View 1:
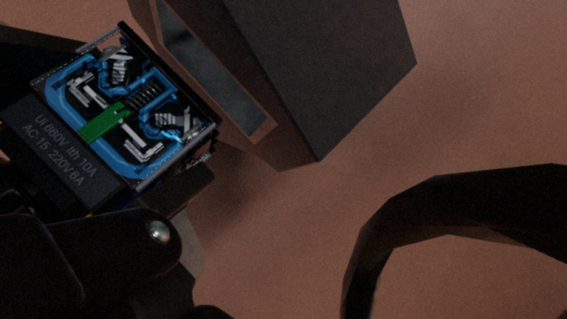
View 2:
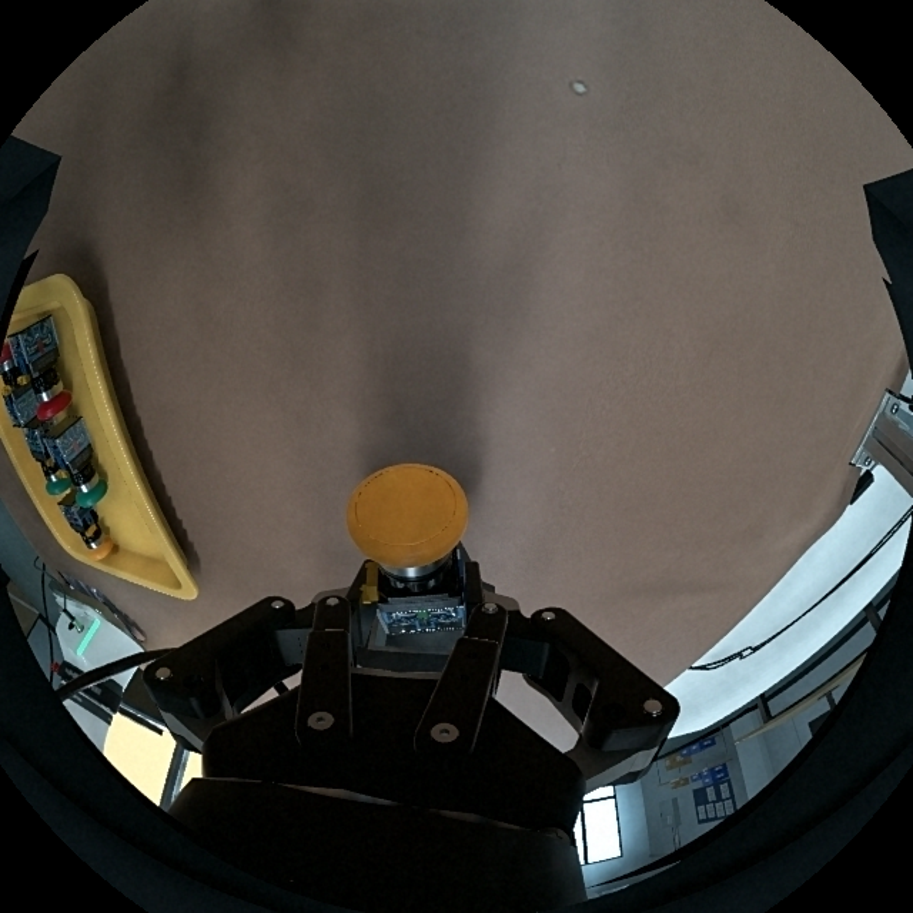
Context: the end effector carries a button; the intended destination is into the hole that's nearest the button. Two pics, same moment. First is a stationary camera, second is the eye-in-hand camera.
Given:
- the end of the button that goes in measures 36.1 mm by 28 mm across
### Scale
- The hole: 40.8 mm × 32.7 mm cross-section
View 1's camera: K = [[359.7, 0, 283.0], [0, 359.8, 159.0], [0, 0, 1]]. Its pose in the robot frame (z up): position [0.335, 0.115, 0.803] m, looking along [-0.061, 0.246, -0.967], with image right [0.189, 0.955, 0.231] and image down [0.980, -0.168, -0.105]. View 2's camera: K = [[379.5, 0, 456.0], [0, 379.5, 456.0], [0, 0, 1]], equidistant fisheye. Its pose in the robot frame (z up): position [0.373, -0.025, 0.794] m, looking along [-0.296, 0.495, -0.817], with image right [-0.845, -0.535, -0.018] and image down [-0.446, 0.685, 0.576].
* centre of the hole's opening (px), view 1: (209, 77)
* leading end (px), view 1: (174, 94)
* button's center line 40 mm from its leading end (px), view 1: (48, 189)
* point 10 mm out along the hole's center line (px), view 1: (183, 99)
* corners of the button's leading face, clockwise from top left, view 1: (123, 19), (223, 119), (215, 153), (137, 75)
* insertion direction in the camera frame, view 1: [0.70, -0.68, 0.24]
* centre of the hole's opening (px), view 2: (420, 619)
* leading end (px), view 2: (424, 606)
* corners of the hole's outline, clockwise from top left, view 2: (384, 590), (462, 593), (461, 649), (374, 645)
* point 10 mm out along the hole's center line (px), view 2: (418, 608)
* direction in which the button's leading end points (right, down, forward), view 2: [0.01, 0.72, 0.69]
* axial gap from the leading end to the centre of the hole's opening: 11 mm
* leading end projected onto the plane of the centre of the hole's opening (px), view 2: (426, 617)
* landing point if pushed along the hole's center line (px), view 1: (202, 71)

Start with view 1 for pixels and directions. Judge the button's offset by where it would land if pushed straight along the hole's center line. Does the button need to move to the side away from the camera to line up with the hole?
No

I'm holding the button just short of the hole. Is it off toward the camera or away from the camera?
It's off away from the camera.

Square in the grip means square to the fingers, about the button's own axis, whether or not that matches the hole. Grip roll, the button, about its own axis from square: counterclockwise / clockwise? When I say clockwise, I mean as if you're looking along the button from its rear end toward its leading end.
counterclockwise

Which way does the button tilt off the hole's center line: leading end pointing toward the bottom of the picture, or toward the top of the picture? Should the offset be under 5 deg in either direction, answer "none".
none

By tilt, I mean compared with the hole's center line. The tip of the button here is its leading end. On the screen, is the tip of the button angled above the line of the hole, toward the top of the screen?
No

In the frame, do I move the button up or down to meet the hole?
down

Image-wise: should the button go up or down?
Down

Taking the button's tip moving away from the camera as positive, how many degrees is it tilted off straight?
8.1°

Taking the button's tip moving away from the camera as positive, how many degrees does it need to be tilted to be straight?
-8.1°

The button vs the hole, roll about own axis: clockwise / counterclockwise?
counterclockwise
